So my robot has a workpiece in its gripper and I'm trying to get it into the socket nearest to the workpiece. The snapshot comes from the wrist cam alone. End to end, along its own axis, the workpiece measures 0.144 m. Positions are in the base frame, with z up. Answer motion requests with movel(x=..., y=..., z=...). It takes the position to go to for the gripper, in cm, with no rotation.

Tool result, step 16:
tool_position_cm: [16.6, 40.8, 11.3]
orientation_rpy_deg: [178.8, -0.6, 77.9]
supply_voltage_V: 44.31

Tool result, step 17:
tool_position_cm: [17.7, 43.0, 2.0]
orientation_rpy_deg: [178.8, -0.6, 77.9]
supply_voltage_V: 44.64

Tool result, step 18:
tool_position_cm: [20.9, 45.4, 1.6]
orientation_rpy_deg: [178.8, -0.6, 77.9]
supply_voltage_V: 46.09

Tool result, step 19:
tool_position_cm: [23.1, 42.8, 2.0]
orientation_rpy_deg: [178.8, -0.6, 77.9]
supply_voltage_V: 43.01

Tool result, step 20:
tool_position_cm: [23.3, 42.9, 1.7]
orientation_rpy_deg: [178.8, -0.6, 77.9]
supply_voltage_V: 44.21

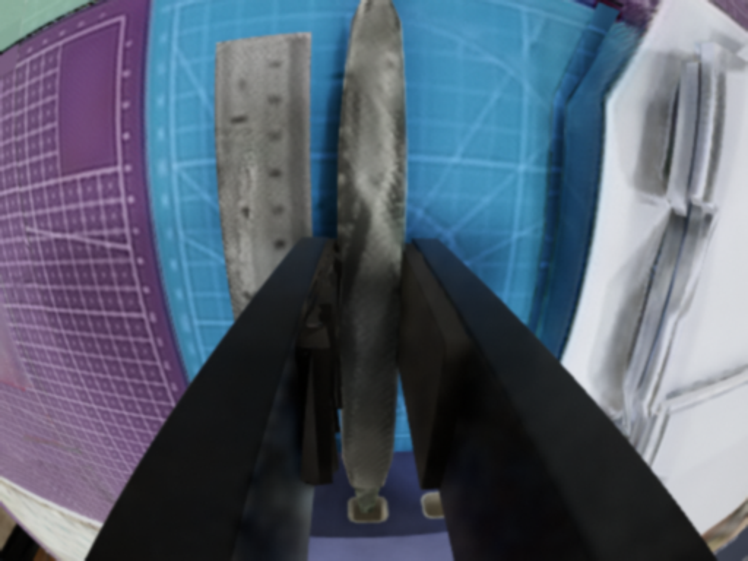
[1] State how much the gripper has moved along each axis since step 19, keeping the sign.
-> [0.2, 0.1, -0.3]
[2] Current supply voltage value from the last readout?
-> 44.21 V
